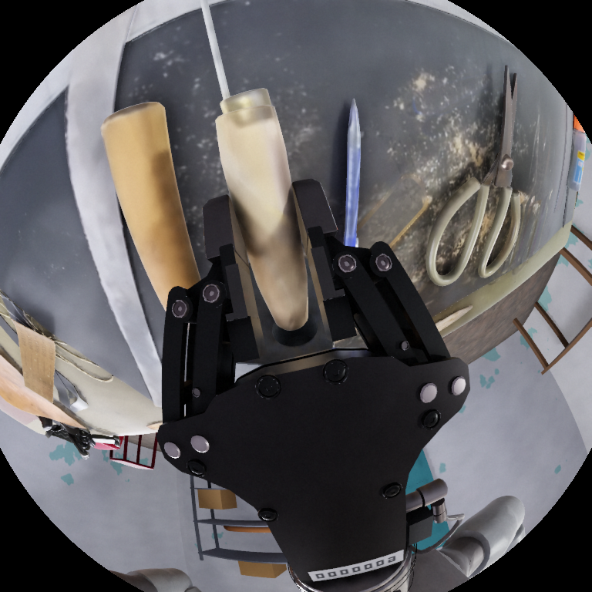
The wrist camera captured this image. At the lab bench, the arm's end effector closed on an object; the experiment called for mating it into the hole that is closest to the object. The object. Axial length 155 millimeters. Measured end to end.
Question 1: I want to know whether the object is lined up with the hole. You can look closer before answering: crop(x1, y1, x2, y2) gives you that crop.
crop(190, 170, 410, 390)
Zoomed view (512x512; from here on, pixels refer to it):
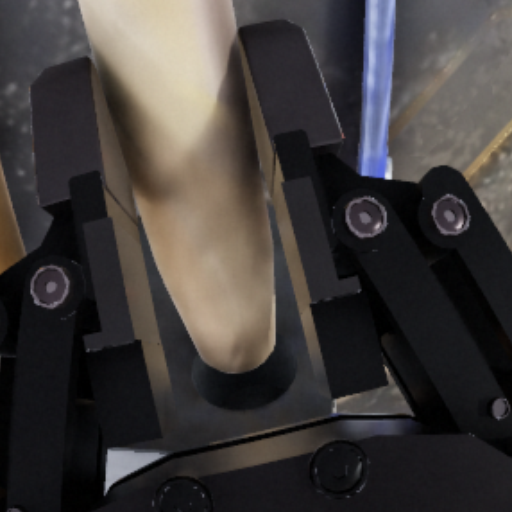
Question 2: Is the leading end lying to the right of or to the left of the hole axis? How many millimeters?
0.2 mm left
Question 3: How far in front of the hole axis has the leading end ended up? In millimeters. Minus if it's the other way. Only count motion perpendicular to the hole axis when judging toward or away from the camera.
-2.2
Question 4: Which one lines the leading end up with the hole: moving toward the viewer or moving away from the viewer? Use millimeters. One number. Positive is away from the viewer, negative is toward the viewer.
-2.2
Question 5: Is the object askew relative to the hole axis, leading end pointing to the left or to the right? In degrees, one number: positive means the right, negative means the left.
0.4
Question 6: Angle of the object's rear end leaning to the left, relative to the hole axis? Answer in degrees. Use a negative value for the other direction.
0.4
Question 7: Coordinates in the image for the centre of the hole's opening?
[243, 366]
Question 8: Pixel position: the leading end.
[239, 350]
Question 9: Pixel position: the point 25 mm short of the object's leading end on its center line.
[215, 258]
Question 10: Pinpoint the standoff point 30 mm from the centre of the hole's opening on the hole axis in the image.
[216, 257]
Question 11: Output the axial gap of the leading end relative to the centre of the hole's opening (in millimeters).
2.8
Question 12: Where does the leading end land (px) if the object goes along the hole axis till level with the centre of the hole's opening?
[241, 358]
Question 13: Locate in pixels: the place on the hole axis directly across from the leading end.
[241, 357]
